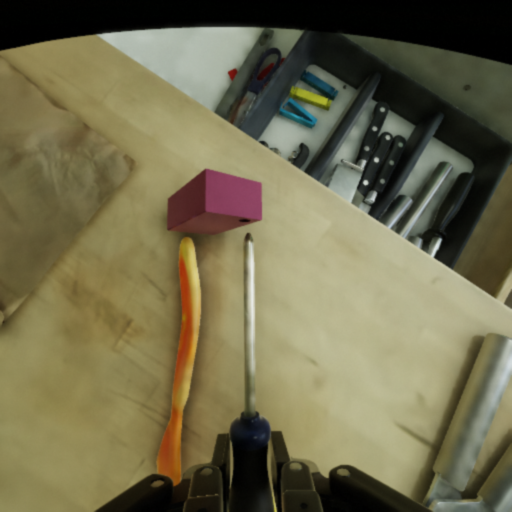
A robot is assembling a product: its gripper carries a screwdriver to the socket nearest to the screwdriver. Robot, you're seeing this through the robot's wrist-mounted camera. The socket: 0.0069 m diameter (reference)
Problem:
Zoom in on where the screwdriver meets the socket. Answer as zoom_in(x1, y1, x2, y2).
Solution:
zoom_in(200, 200, 300, 300)
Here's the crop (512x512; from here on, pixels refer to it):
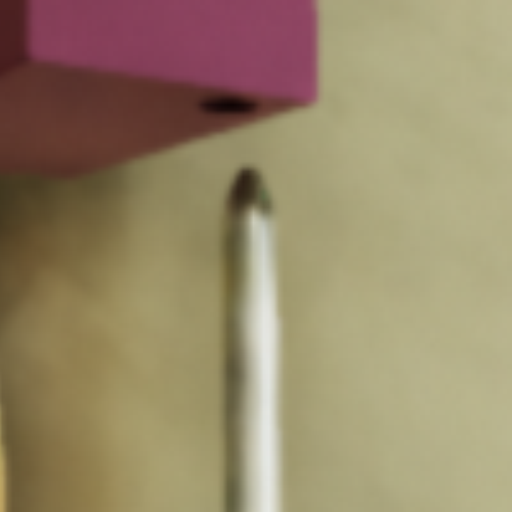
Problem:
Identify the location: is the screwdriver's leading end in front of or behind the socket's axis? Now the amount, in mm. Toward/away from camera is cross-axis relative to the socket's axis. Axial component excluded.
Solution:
Hard to tell from this view: probably between 1.0 mm in front and 10.0 mm behind. I'd look again from closer, or from another side.
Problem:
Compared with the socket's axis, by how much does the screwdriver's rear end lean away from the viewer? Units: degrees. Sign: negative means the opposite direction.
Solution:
0.2
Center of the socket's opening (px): (228, 106)
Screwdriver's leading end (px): (248, 168)
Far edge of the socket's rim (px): (228, 113)
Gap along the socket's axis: 6.5 mm
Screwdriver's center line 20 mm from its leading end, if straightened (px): (249, 349)
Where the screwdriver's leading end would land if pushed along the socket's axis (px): (247, 110)
